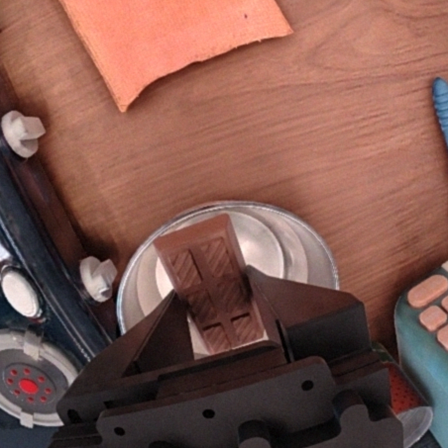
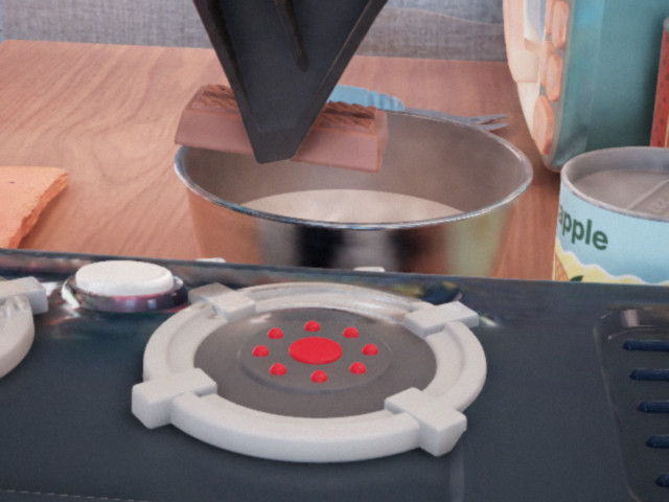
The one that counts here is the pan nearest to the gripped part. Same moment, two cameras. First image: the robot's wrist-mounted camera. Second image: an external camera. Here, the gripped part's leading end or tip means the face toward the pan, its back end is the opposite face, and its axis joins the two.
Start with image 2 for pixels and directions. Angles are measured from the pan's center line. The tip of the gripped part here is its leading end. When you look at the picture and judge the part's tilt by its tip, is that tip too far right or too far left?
The tip is too far left.
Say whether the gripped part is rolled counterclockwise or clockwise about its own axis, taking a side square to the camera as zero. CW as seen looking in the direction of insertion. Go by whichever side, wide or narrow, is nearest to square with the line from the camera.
Clockwise
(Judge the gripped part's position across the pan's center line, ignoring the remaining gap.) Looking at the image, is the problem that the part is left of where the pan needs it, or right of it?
It's left of it.
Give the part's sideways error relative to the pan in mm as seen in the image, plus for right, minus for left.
-23.3 mm
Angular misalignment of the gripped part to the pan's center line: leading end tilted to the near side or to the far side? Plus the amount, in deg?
1° to the far side
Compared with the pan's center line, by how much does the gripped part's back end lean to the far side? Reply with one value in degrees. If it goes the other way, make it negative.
-1
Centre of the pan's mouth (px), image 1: [233, 315]
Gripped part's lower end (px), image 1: [214, 286]
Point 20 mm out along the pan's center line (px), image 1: [240, 339]
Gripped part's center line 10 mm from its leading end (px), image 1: [217, 299]
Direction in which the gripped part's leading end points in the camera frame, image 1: [-0.13, -0.46, 0.88]
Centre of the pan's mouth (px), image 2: [353, 158]
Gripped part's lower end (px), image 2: [283, 141]
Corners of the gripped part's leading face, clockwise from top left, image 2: [196, 111], [388, 139], [378, 174], [172, 144]
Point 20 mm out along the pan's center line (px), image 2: [355, 100]
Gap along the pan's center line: 5.6 mm
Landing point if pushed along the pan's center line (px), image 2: [283, 157]
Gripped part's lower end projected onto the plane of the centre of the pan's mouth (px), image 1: [212, 281]
